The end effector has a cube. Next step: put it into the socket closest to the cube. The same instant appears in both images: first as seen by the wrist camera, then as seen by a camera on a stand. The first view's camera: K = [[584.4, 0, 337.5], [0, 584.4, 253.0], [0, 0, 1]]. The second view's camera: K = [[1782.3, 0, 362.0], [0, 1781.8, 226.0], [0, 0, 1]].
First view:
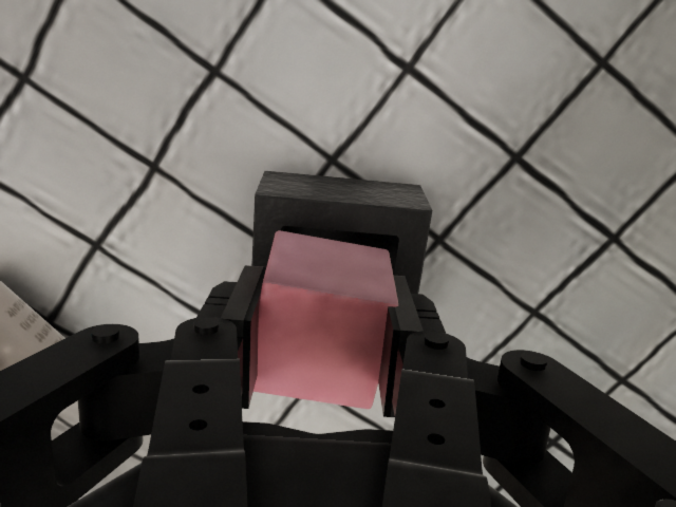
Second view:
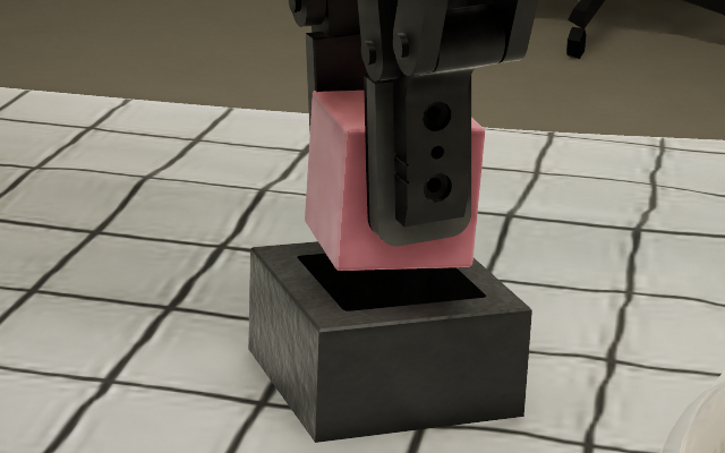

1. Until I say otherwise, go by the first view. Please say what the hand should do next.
Twist the cube 5 degrees counterclockwise, as seen from its rear end. Move the cube 3.6 mm right and 3.0 mm away from the camera. Then slide it straight in.
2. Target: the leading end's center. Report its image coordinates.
(323,287)
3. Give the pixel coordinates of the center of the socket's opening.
(335,282)
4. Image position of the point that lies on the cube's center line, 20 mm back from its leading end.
(321,323)
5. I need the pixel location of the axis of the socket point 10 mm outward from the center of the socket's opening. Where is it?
(335,297)
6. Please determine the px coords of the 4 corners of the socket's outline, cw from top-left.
(281,225), (399,235), (384,335), (274,326)
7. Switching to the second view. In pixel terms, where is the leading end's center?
(386,244)
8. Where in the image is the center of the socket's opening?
(389,276)
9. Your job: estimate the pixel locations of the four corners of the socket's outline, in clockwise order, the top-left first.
(295,255), (430,243), (488,297), (344,311)
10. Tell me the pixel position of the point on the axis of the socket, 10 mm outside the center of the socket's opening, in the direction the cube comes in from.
(391,236)
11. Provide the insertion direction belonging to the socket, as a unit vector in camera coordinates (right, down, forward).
[-0.04, 0.94, 0.34]
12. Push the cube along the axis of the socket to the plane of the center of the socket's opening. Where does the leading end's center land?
(384,282)
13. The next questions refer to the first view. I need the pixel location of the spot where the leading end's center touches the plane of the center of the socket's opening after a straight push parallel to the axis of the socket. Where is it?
(323,273)
